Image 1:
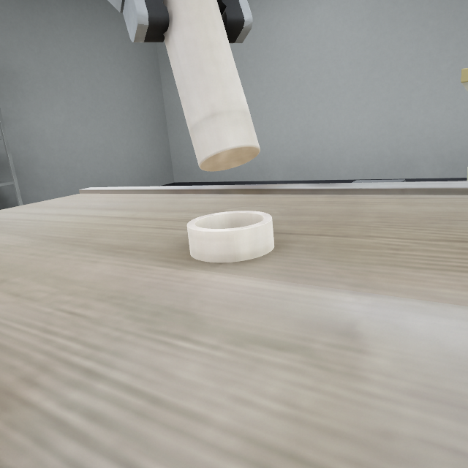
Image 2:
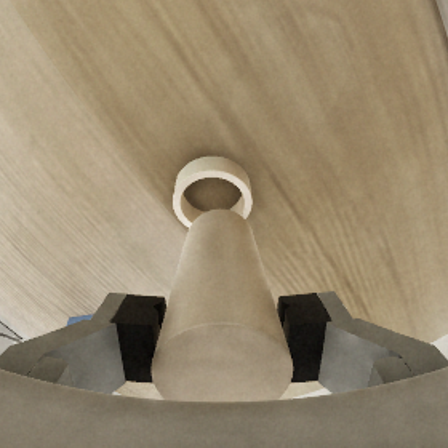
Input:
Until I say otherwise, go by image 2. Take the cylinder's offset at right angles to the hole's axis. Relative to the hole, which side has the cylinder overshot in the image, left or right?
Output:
Right

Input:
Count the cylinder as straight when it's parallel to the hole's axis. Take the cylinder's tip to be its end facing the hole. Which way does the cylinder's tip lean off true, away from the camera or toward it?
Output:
Away

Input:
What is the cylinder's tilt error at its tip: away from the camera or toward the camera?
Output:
The tip is off by 23° away from the camera.
